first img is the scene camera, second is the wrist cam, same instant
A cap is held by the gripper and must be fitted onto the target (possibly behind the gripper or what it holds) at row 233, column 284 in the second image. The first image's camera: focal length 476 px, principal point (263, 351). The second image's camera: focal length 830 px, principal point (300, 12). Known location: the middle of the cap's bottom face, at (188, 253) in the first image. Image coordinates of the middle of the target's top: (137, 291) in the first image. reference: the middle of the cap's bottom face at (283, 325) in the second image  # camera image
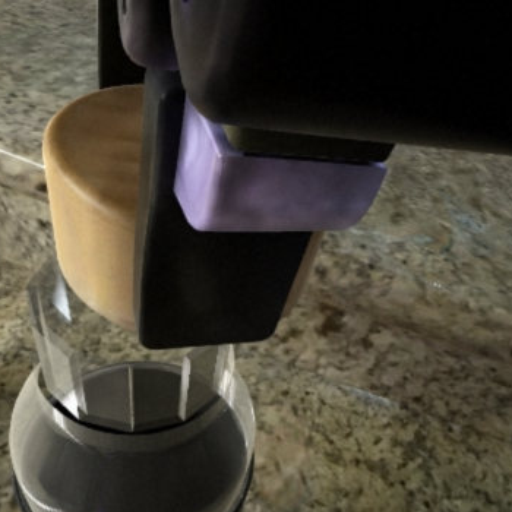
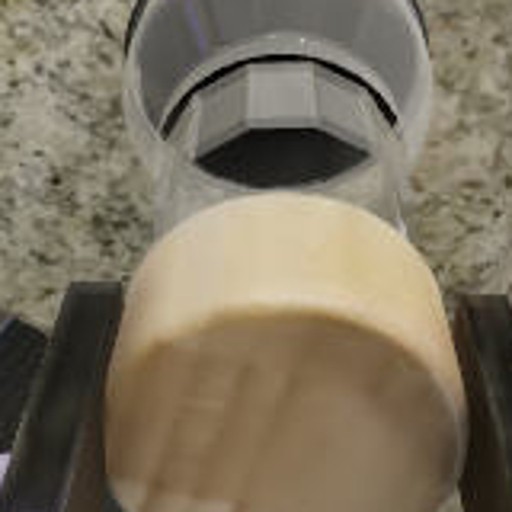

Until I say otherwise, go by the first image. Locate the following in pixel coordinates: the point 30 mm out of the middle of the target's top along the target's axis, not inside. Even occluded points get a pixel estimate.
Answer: (135, 155)
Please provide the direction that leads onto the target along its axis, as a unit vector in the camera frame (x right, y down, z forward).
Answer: [-0.18, 0.66, 0.73]
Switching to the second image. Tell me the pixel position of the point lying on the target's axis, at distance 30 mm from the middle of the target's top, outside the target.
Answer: (290, 374)
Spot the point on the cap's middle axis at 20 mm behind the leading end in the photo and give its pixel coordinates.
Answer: (283, 433)
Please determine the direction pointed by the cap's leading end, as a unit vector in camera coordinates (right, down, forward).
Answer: [-0.02, -0.37, 0.93]
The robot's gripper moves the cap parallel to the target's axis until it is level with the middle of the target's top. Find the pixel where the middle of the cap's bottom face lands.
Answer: (282, 285)
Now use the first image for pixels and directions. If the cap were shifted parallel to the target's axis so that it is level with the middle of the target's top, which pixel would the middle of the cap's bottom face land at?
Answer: (185, 288)
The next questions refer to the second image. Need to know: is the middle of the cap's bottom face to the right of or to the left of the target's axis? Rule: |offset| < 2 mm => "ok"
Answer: ok
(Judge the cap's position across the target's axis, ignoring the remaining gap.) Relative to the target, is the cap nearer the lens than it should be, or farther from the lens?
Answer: Farther
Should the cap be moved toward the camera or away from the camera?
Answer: toward the camera
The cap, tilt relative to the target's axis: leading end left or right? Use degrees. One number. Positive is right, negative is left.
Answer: 1.4
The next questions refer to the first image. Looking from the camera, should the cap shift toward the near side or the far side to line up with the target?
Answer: Near side
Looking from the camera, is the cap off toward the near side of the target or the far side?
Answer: Far side
